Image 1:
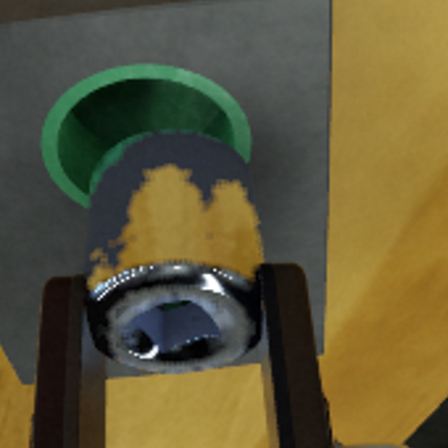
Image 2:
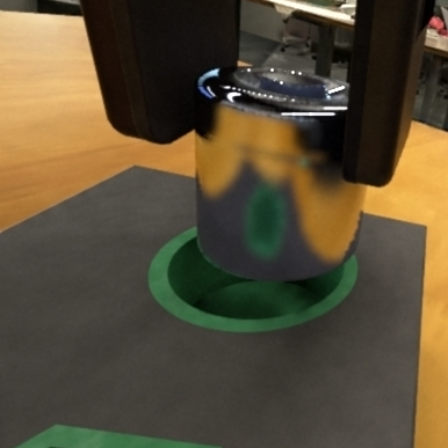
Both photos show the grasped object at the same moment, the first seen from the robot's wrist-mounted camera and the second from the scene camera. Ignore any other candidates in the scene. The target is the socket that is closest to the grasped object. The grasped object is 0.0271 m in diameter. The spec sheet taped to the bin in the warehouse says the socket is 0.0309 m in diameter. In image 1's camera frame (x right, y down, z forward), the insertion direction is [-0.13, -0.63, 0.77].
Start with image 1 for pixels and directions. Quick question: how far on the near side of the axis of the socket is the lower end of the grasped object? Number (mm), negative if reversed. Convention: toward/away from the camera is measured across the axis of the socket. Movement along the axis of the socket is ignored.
-2

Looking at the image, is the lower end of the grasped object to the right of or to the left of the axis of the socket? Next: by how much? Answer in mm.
Right, 4 mm

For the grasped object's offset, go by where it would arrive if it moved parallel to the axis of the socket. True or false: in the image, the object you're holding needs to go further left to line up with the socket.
True

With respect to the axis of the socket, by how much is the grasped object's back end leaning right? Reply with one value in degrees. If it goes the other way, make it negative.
-1

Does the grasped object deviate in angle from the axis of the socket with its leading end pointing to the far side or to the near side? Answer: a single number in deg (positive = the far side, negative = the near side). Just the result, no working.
0
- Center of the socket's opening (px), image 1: (146, 150)
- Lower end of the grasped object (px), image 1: (171, 189)
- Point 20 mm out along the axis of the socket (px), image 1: (148, 238)
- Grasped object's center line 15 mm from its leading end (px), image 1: (173, 259)
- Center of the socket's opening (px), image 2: (263, 261)
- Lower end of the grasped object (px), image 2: (283, 236)
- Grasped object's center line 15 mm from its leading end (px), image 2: (289, 161)
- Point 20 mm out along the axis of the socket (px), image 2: (271, 169)
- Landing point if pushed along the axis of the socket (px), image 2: (280, 271)
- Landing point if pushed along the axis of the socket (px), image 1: (170, 155)
